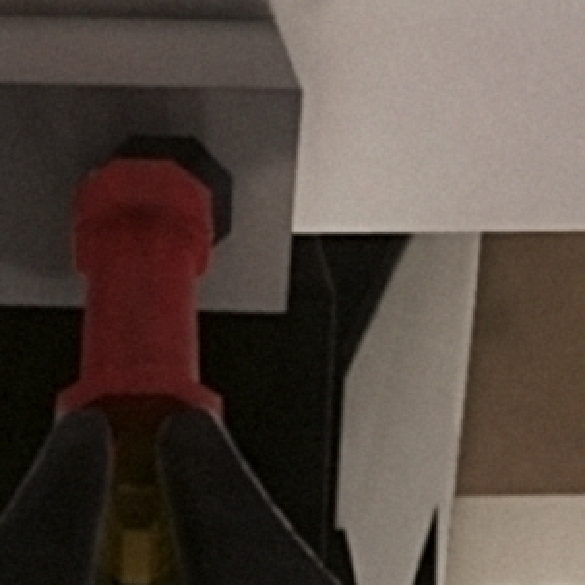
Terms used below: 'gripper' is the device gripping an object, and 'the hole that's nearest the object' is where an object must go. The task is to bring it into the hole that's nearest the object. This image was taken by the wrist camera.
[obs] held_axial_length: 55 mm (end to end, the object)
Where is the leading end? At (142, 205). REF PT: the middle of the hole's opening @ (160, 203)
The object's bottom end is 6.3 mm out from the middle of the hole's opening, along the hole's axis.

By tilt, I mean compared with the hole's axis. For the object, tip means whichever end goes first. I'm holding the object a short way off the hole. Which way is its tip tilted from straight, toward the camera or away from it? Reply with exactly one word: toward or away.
toward

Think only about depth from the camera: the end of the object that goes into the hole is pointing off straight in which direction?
Toward the camera

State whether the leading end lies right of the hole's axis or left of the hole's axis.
left

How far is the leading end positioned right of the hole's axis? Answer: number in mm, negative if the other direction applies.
-2.6

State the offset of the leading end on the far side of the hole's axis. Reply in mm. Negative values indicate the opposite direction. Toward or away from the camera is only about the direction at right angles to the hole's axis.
-2.1
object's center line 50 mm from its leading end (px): (137, 519)
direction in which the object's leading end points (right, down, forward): [0.01, -0.72, 0.69]
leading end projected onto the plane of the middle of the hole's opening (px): (144, 189)
